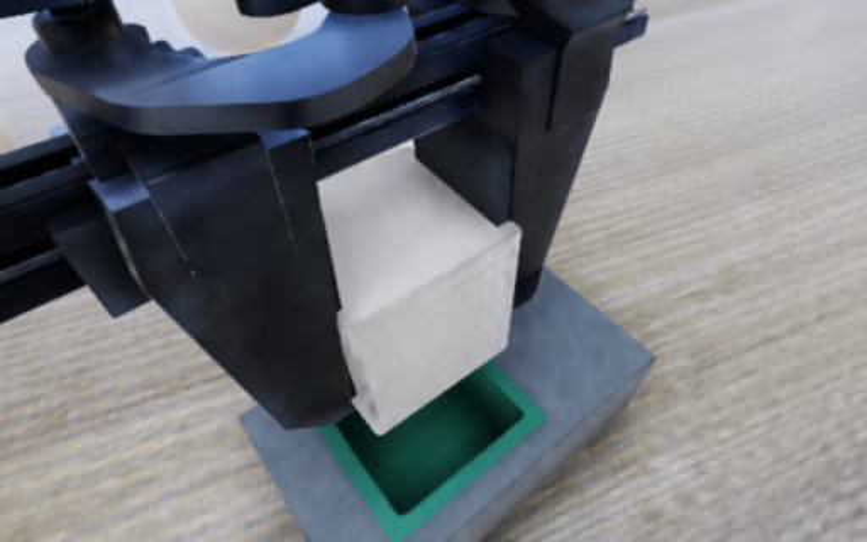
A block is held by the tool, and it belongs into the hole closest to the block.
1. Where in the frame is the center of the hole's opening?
(419, 406)
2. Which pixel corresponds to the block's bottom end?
(400, 338)
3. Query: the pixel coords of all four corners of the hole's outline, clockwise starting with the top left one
(315, 397), (433, 318), (526, 415), (399, 519)
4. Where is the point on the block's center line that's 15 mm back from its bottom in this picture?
(394, 286)
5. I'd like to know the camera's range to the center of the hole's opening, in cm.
10.9 cm
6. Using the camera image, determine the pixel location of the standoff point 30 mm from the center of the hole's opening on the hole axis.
(410, 324)
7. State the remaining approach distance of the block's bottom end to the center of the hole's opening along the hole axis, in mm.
14.8 mm
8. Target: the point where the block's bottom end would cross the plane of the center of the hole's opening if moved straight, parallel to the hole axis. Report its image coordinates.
(405, 375)
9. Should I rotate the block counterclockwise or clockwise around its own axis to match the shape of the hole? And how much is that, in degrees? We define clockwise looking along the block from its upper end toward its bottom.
0.5° counterclockwise
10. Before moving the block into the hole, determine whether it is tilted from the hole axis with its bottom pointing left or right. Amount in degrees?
0.5° left
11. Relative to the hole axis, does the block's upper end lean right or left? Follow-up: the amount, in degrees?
0.5° right
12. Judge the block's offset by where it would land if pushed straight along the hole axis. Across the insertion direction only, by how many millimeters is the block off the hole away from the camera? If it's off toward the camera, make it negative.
+7.5 mm
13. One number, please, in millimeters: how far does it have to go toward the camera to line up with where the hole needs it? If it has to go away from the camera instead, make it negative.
+7.5 mm
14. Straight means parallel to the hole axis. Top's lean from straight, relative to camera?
3.6° away from the camera.
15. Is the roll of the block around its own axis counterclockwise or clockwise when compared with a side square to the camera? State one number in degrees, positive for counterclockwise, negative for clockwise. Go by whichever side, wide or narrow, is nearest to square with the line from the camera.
+29.5
